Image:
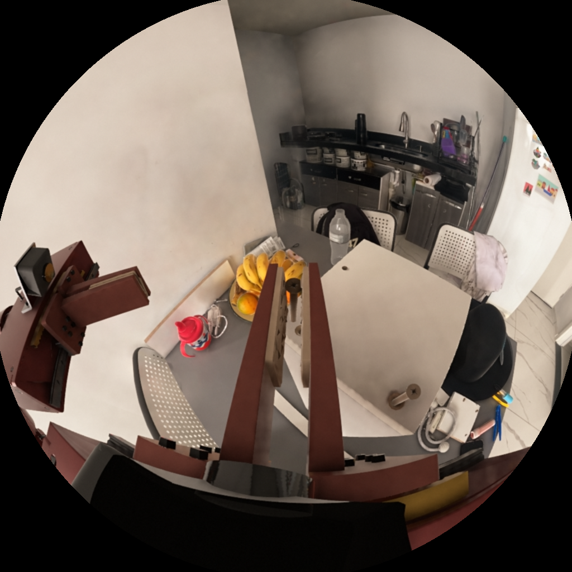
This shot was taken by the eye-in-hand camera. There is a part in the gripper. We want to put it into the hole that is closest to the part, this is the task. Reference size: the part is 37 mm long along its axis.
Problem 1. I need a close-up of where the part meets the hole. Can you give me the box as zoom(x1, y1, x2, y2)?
zoom(250, 270, 350, 370)
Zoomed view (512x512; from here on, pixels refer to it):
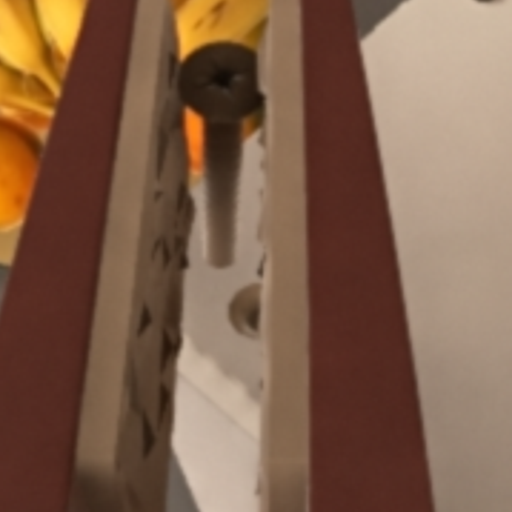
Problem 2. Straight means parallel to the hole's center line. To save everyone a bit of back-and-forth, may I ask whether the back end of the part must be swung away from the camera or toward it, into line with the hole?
Away
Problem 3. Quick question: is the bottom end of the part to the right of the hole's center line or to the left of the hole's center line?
left
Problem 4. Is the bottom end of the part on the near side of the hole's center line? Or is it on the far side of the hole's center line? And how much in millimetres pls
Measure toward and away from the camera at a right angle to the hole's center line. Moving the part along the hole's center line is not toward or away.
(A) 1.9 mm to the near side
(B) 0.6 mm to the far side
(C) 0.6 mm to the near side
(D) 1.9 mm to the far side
A
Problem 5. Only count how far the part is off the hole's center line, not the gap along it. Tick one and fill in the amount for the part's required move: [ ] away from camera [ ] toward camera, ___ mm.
Away from camera, 1.9 mm
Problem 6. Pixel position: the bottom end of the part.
(220,271)
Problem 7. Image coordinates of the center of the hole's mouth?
(260,310)
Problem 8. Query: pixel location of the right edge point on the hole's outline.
(287,304)
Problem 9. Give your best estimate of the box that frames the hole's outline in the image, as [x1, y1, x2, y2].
[233, 287, 287, 334]
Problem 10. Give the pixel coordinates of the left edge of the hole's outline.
(232,315)
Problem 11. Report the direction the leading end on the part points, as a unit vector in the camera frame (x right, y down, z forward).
[0.02, 0.56, 0.83]
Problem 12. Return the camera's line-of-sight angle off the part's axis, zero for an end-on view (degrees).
23°
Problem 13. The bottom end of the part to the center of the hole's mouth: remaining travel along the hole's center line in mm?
13.2 mm
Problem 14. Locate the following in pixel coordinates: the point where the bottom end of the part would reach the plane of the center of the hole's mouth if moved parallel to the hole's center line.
(233,330)
